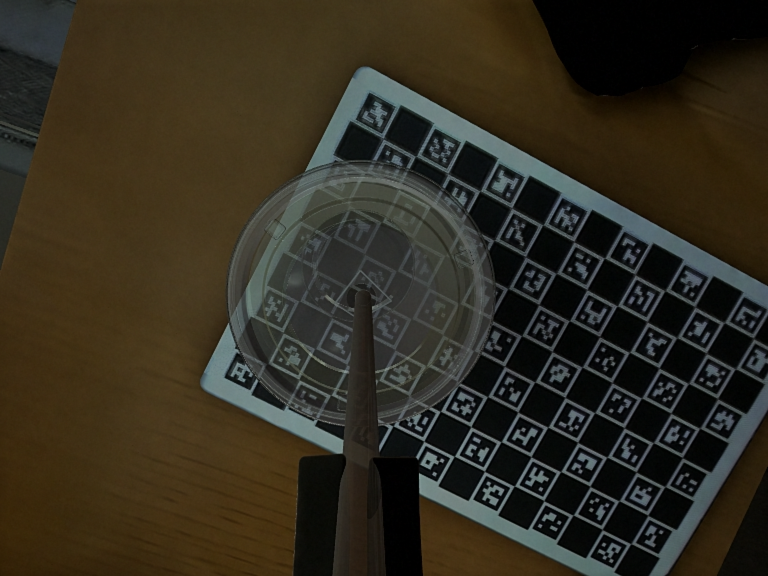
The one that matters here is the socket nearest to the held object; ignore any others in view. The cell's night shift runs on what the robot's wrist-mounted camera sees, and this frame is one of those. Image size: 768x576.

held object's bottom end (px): [363, 297]
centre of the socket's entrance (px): [364, 295]
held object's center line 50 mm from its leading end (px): [362, 329]
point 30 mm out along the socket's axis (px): [363, 310]
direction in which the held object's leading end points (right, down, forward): [-0.03, -0.17, 0.99]
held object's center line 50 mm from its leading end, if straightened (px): [361, 325]
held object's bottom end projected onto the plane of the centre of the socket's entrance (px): [363, 294]
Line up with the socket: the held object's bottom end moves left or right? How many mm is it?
right, 0.3 mm
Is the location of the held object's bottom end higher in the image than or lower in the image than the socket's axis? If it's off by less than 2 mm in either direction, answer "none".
none
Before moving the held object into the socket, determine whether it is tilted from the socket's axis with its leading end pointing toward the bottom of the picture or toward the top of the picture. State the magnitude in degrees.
up, 1°
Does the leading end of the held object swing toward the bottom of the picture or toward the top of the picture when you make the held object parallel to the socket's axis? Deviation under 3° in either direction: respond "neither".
neither
